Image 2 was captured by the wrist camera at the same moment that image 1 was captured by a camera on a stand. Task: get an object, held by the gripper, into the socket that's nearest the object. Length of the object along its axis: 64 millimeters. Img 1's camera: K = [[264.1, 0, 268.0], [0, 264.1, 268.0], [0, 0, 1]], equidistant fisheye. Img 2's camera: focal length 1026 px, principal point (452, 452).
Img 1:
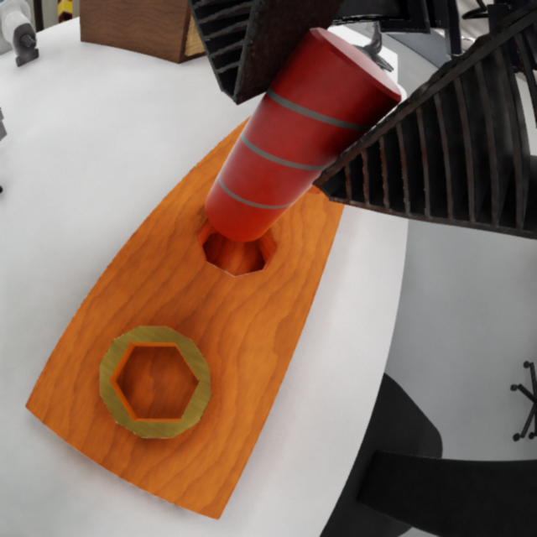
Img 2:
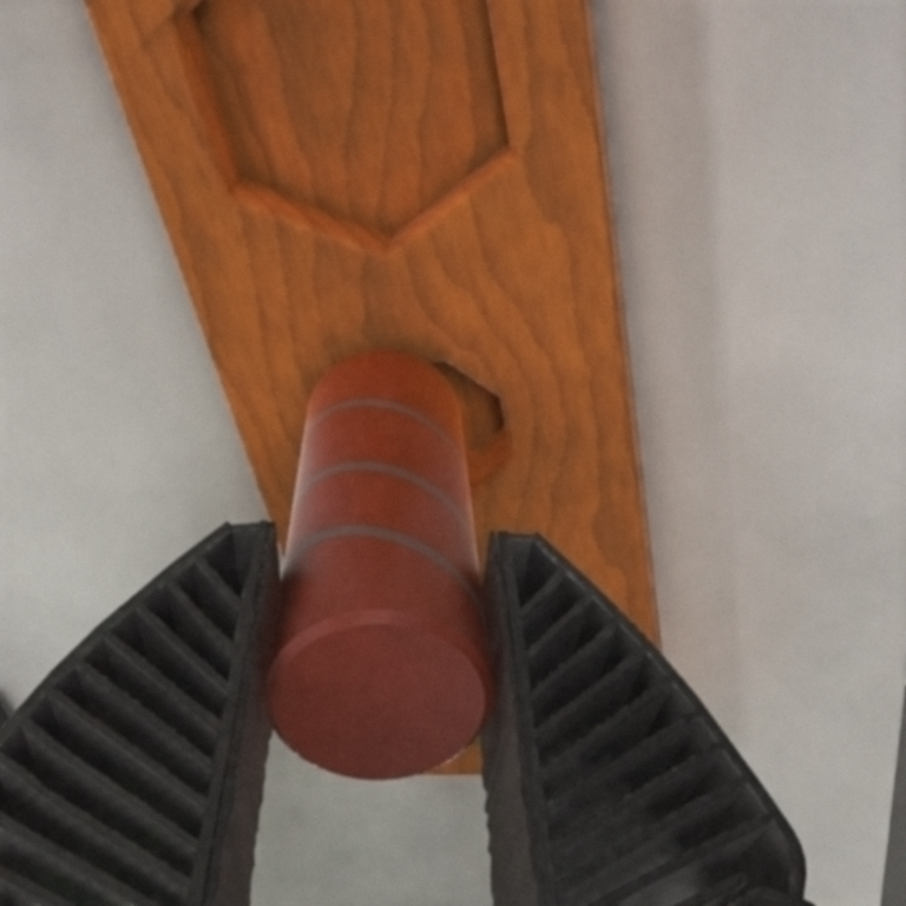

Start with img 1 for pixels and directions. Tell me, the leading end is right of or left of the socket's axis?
Left

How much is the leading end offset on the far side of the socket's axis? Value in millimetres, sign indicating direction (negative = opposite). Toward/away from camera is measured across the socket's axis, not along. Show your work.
Img 1: leading end at (236, 212), socket at (238, 239)
Img 2: leading end at (384, 416), socket at (428, 434)
Let g be the gap along the axis, d the offset away from img 1's camera, and s the offset to the right in img 1
s ≈ -3.5 mm
In img 1 it looks 8.8 mm out along the axis: 0.56 g + 0.83 d + 0.03 s = 8.8
In img 2 it looks -0.8 mm out along the axis: 0.57 g - 0.65 d - 0.5 s = -0.8
Solving: g = 4.4 mm, d = 7.8 mm
Final answer: 7.8

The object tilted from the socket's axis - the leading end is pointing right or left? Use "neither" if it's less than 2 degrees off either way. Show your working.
Leading end at (236, 212)
50 mm back along its center line: (323, 102)
If it were straight, that would be at (281, 81)
The difference has a component of 46.5 px right
At about 4.47 px/mm, that's 46.5 / 4.47 = 10.4 mm
Its tail end leans asin(10.4 / 50) = 12° that way, so its leading end points left
Final answer: Left

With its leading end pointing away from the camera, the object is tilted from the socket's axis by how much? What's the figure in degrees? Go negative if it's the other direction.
0

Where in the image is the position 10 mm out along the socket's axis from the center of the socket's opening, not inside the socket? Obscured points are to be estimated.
(244, 223)

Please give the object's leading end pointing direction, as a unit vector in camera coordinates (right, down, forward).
[-0.47, 0.36, 0.81]

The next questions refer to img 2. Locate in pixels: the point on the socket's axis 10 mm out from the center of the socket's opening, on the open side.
(417, 469)

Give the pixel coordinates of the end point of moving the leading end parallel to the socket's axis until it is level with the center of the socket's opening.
(389, 402)

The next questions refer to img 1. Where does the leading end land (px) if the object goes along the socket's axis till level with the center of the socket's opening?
(234, 219)

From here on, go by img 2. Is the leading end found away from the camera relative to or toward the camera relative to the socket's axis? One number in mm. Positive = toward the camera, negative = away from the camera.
3.7

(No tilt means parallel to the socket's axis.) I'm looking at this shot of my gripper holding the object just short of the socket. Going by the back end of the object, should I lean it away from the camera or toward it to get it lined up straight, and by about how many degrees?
Away from the camera, 8°

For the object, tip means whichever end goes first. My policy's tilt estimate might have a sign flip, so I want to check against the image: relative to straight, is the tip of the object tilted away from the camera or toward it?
The tip is tilted away from the camera.
